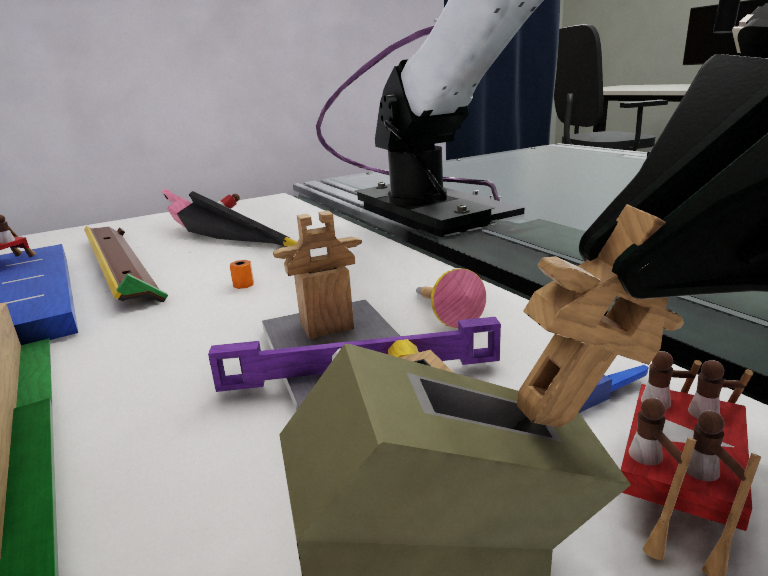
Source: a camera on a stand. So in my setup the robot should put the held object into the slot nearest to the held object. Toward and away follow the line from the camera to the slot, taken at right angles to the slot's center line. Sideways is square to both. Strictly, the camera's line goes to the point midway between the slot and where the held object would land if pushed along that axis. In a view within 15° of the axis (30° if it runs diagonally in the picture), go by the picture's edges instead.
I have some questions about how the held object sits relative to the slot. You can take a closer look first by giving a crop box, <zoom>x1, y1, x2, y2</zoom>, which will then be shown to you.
<zoom>328, 130, 768, 570</zoom>
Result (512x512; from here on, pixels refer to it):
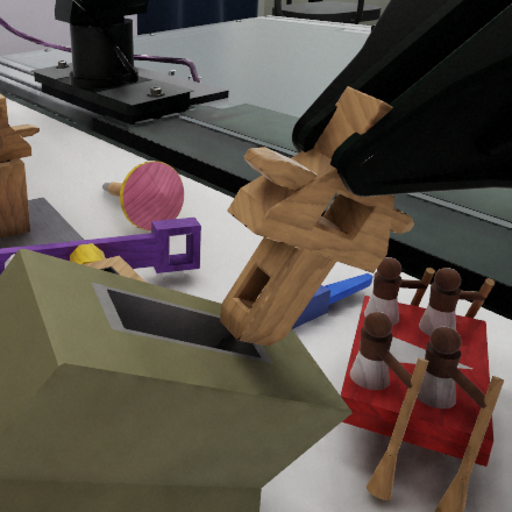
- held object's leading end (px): [244, 334]
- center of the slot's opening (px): [188, 325]
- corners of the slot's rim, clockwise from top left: [106, 288], [239, 323], [261, 358], [124, 328]
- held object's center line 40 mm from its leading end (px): [337, 191]
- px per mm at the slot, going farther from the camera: 1.9
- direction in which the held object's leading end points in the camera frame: [-0.44, 0.86, 0.27]
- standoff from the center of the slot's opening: 2.2 mm
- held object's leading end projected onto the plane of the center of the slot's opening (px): [238, 340]
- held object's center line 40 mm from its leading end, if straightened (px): [366, 212]

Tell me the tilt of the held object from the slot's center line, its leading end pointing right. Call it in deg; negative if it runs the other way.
10

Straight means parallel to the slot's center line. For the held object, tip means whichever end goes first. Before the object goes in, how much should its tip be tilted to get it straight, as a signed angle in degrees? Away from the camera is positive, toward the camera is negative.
+4°

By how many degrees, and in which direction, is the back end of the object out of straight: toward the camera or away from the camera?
4°, away from the camera

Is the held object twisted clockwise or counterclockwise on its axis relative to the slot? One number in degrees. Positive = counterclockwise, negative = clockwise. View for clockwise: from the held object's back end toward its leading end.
-1

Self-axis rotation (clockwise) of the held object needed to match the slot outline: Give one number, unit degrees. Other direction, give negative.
-1

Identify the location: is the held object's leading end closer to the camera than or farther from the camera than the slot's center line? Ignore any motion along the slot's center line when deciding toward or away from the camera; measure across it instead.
farther

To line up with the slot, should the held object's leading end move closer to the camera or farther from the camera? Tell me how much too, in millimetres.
closer, 13.5 mm

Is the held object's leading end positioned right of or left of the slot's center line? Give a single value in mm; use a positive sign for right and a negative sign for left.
10.1

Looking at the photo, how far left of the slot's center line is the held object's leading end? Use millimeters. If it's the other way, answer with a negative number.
-10.1
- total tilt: 11°
